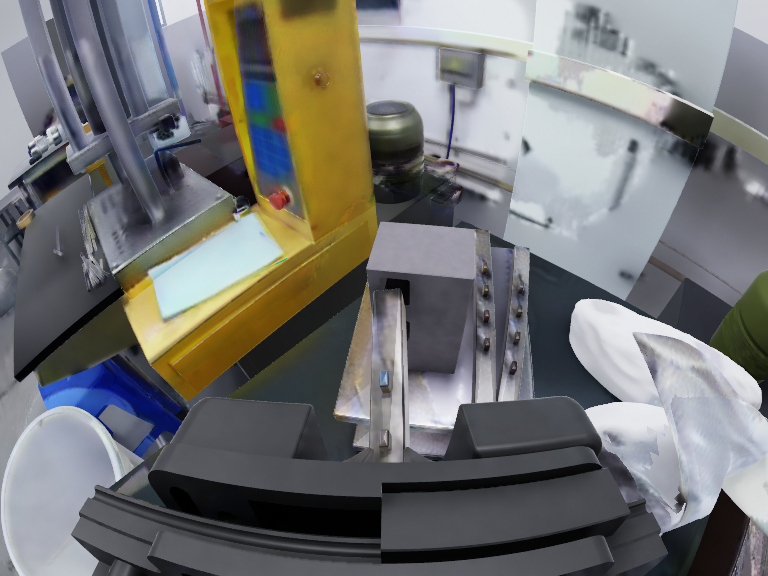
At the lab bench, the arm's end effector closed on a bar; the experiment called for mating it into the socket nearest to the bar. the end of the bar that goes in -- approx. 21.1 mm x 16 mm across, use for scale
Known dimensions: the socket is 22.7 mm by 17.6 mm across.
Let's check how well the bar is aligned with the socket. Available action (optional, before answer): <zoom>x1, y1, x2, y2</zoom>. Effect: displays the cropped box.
<zoom>320, 200, 520, 400</zoom>
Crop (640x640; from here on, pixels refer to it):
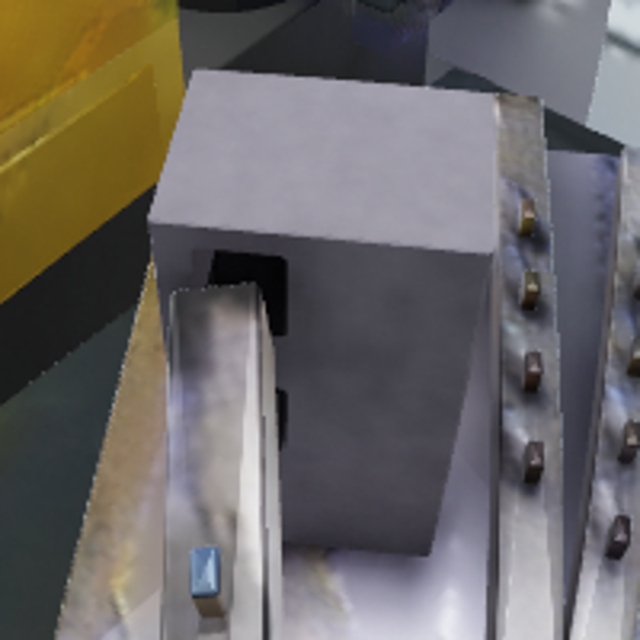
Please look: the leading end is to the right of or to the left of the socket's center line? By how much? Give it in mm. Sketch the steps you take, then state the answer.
Leading end at (223, 319), socket at (240, 294)
Gap along the axis ≈ 6.4 mm
Pushed straight in, it lands at (229, 294)
Its miss has a component of 10.9 px to the left
Scale that way ≈ 5.38 px/mm
Offset = 10.9 / 5.38 = 2.0 mm
=> left, 2.0 mm
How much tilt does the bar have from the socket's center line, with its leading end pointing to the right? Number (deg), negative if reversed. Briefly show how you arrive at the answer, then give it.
Leading end at (223, 319)
50 mm back along its center line: (224, 568)
If it were straight, that would be at (169, 560)
The difference has a component of 55.8 px to the right
At about 6.35 px/mm, that's 55.8 / 6.35 = 8.8 mm
Its back end leans asin(8.8 / 50) = 10° that way, so its leading end points to the left
=> -10
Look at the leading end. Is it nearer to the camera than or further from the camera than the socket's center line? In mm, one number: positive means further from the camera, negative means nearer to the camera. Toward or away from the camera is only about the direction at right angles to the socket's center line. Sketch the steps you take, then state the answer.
Leading end at (223, 319), socket at (240, 294)
Gap along the axis ≈ 6.4 mm
Pushed straight in, it lands at (229, 294)
Its miss has a component of 2.1 px further from the camera
Scale that way ≈ 3.49 px/mm
Offset = 2.1 / 3.49 = 0.6 mm
=> +0.6
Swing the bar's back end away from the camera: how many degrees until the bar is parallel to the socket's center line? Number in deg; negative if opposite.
0
